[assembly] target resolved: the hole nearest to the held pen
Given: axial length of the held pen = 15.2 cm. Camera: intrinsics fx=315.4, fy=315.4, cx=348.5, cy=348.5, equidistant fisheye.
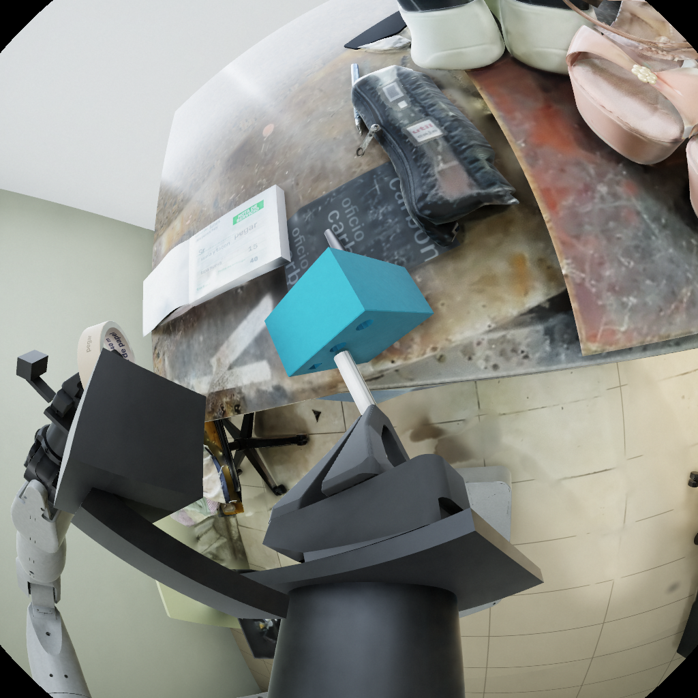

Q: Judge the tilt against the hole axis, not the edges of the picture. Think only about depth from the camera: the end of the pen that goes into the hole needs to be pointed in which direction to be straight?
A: Toward the camera
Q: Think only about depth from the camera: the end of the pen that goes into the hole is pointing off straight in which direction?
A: Away from the camera
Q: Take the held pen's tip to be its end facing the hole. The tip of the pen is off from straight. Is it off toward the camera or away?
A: away
